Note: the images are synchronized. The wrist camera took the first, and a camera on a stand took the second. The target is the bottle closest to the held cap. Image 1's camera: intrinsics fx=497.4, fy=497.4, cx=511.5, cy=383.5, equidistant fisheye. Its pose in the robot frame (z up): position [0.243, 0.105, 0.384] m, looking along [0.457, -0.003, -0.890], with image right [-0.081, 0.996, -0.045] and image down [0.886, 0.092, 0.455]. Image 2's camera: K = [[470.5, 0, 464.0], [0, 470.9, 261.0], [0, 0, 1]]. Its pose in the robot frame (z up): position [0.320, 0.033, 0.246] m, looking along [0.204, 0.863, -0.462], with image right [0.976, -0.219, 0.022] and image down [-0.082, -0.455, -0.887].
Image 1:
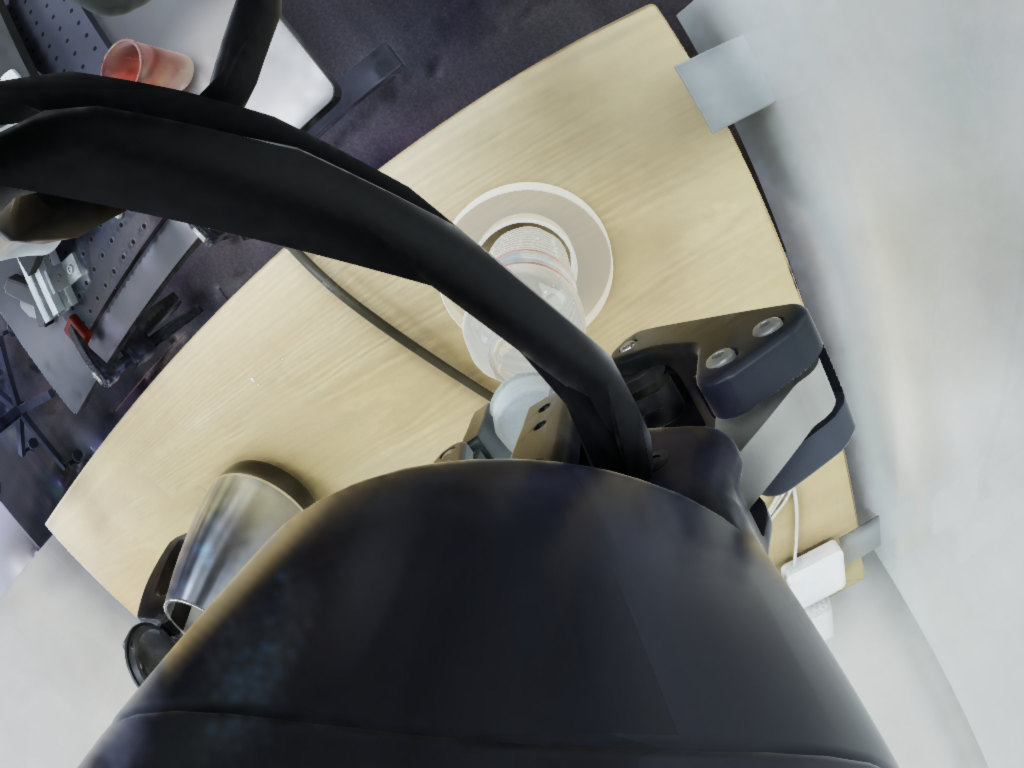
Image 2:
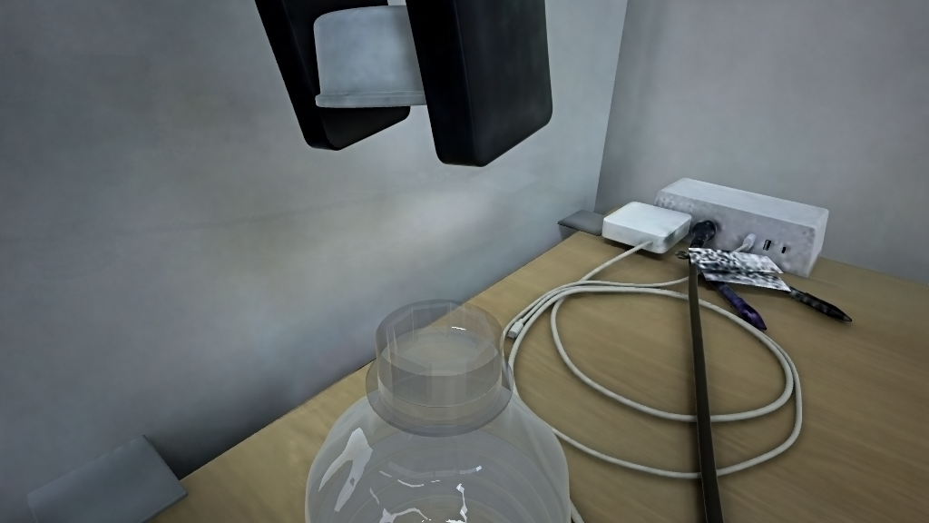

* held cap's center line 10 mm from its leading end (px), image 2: (404, 32)
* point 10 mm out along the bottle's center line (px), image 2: (439, 288)
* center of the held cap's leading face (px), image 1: (531, 408)
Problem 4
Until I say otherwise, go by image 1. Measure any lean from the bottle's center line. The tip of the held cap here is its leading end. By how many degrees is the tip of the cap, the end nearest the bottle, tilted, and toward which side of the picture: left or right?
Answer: 7° to the left
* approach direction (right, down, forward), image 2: [-0.02, 0.89, 0.46]
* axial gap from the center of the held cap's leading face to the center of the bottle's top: 43 mm
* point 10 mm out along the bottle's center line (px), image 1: (520, 376)
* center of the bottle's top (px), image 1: (521, 366)
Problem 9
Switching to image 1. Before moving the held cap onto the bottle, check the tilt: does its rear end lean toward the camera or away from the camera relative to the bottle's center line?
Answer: toward
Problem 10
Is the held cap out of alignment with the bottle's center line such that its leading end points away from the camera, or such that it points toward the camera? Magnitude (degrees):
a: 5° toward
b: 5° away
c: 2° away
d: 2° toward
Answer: c
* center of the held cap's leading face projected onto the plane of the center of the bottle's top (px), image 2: (416, 322)
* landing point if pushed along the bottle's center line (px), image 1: (532, 358)
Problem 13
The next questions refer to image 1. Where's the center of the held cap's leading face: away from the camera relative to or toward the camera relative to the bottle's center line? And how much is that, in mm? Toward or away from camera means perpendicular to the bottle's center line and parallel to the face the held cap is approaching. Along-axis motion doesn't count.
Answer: 4 mm toward
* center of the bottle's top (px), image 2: (440, 331)
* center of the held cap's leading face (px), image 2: (409, 101)
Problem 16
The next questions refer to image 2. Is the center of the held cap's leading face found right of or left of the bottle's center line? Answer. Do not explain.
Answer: left
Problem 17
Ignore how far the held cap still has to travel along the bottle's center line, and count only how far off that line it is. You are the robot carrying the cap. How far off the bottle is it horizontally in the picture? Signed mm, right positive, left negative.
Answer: -5 mm
